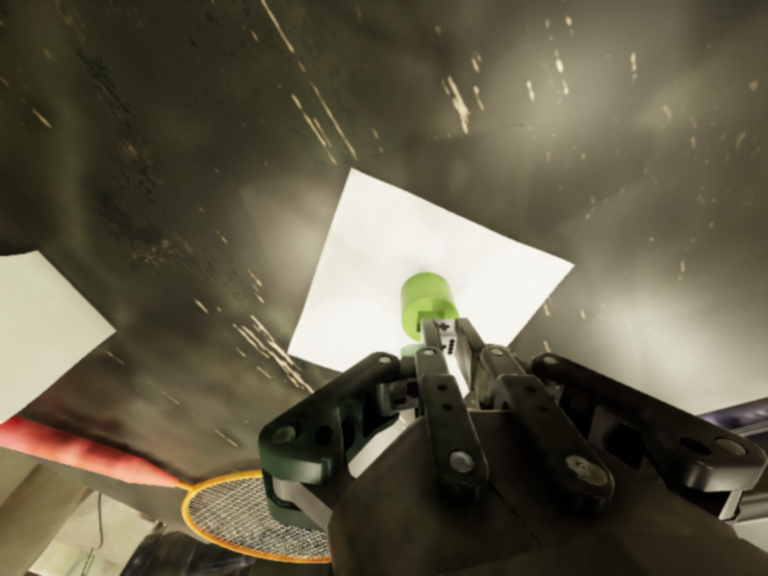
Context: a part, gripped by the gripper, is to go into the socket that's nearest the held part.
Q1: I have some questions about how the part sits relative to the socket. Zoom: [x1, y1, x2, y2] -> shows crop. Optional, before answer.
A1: [380, 240, 480, 340]
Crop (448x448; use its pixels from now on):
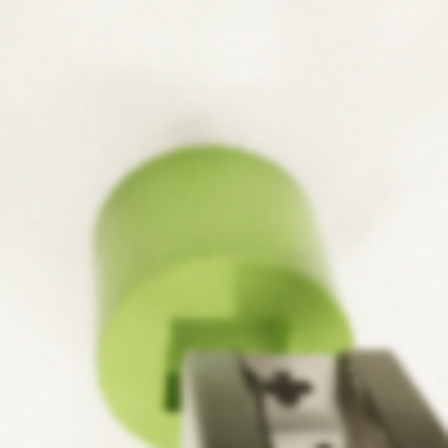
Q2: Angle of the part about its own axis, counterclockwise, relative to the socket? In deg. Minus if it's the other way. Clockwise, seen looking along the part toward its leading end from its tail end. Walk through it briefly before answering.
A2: Across its leading end, its midline runs from (210, 396) to (327, 400)
Matched to the socket, that would run from (210, 397) to (327, 399)
So it's rolled about 1° clockwise
Answer: -1
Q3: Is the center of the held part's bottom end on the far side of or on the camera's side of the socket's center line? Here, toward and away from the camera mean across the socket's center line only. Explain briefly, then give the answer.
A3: Leading end at (268, 398), socket at (225, 367)
Gap along the axis ≈ 14.2 mm
Pushed straight in, it lands at (255, 335)
Its miss has a component of 26.2 px towards the camera
Scale that way ≈ 5.56 px/mm
Offset = 26.2 / 5.56 = 4.7 mm
Answer: camera's side
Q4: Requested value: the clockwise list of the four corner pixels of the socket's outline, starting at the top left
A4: (170, 316), (291, 319), (278, 415), (162, 412)
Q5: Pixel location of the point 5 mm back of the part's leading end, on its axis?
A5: (274, 422)
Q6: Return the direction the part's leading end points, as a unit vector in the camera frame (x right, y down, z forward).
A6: [0.02, -0.51, 0.86]
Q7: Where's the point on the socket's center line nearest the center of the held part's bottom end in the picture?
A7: (236, 431)
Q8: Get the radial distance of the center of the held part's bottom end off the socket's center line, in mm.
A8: 6.9 mm
